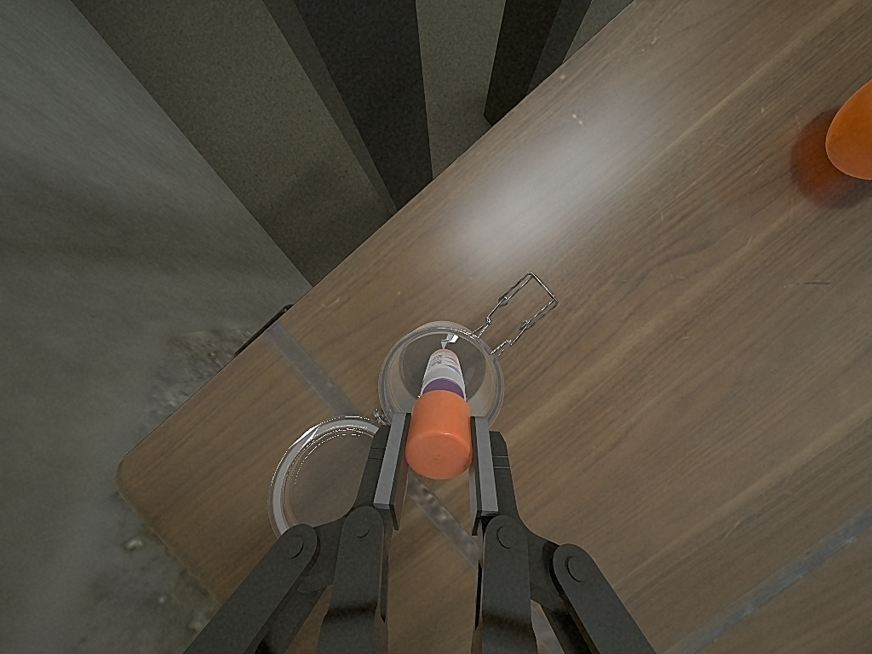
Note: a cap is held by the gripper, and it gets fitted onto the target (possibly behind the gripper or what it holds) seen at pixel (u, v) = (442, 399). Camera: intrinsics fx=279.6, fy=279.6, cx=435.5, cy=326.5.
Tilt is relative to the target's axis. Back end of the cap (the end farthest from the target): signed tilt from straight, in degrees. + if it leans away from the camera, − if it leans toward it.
22°

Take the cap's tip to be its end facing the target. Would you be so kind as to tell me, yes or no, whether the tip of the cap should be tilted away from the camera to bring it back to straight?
Yes

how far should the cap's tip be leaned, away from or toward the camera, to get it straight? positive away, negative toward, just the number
+22°
